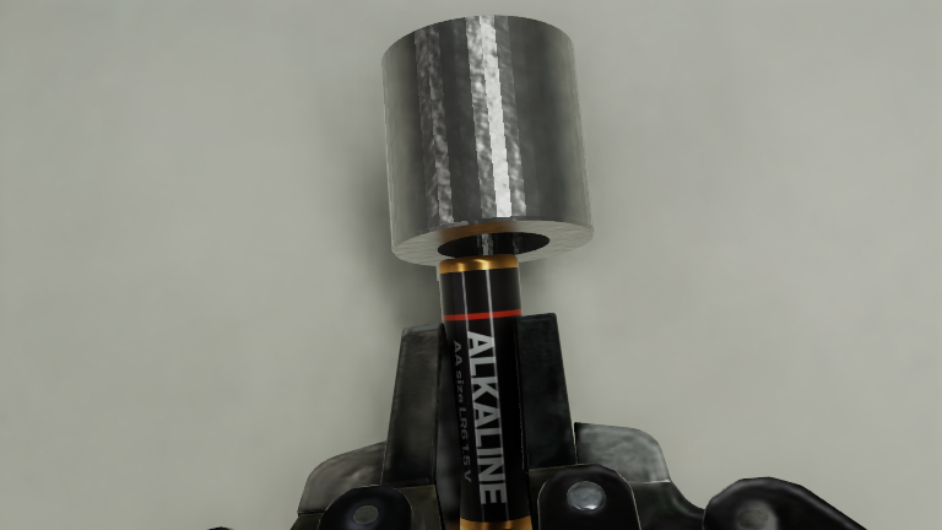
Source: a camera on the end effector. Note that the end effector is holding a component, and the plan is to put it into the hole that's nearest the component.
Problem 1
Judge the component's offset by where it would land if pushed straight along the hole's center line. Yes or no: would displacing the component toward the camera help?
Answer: Yes
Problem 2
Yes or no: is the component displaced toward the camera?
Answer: No
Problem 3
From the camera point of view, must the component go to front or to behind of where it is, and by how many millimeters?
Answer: To front, 1.6 mm
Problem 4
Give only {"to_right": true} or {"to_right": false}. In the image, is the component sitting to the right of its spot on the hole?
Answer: {"to_right": false}
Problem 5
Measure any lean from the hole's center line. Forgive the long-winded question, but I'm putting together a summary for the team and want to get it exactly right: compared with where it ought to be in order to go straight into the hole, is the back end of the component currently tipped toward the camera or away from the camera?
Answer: Away
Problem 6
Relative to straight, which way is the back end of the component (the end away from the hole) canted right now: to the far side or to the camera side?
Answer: Far side
